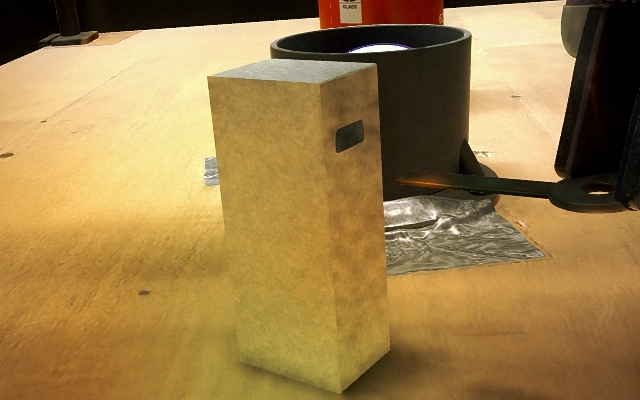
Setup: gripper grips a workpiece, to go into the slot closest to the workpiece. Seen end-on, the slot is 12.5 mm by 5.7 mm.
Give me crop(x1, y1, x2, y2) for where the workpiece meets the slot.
crop(280, 40, 560, 320)
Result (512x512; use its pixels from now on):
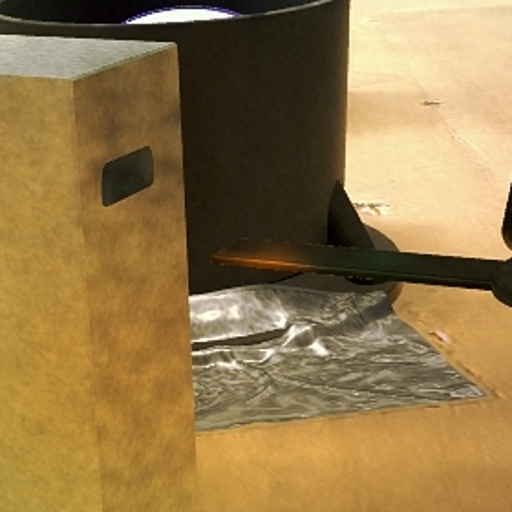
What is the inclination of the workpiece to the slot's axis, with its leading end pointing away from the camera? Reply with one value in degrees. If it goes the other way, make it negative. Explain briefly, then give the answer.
Leading end at (223, 250)
30 mm back along its center line: (450, 267)
If it were straight, that would be at (448, 280)
The difference has a component of 0.6 px away from the camera
At about 3.05 px/mm, that's 0.6 / 3.05 = 0.2 mm
Its tail end leans asin(0.2 / 30) = 0° that way
=> 0
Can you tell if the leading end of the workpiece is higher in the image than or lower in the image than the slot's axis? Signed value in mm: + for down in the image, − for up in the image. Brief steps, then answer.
Leading end at (223, 250), slot at (127, 175)
Gap along the axis ≈ 12.2 mm
Pushed straight in, it lands at (143, 239)
Its miss has a component of 61.2 px down in the image
Scale that way ≈ 7.63 px/mm
Offset = 61.2 / 7.63 = 8.0 mm
=> 8.0
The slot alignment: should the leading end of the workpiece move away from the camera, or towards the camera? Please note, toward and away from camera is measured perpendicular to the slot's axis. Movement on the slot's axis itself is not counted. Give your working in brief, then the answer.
Leading end at (223, 250), slot at (127, 175)
Gap along the axis ≈ 12.2 mm
Pushed straight in, it lands at (143, 239)
Its miss has a component of 23.4 px away from the camera
Scale that way ≈ 4.08 px/mm
Offset = 23.4 / 4.08 = 5.7 mm
=> Towards
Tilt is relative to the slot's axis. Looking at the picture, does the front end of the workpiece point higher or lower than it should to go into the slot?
lower
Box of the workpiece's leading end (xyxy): [209, 238, 238, 262]
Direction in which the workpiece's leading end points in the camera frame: [-0.82, -0.08, 0.56]
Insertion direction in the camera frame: [-0.81, -0.14, 0.56]
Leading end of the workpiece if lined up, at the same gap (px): (209, 184)
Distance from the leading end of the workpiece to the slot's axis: 9.9 mm
